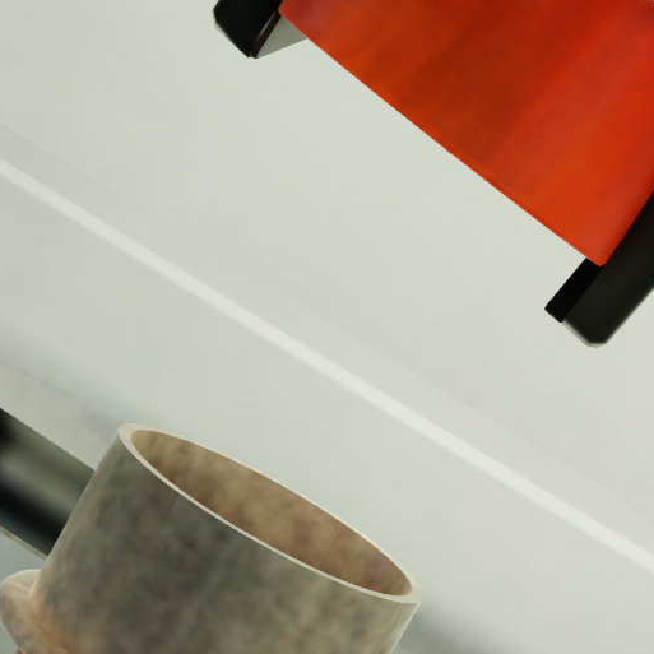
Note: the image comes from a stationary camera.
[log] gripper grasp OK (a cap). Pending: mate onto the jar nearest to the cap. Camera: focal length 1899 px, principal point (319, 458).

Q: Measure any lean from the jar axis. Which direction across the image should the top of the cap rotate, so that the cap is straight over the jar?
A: Left
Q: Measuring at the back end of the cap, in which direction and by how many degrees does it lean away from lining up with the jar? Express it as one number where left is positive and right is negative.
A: -9°
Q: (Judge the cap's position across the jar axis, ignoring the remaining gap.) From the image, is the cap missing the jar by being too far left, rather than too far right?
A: Yes
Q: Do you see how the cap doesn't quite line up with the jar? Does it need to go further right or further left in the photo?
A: It needs to go further right.
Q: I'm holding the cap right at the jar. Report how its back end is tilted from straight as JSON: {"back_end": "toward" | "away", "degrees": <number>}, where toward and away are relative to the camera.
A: {"back_end": "toward", "degrees": 2}
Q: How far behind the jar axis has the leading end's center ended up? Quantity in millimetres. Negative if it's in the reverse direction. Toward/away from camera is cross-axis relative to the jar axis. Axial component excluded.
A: -5
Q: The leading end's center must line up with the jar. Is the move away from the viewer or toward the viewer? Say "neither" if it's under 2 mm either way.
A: away
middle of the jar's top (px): (273, 508)
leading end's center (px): (441, 140)
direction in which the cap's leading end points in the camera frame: [-0.61, 0.77, 0.19]
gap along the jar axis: 44 mm
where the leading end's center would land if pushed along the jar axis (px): (243, 502)
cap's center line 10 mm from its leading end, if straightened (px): (488, 55)
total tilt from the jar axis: 9°
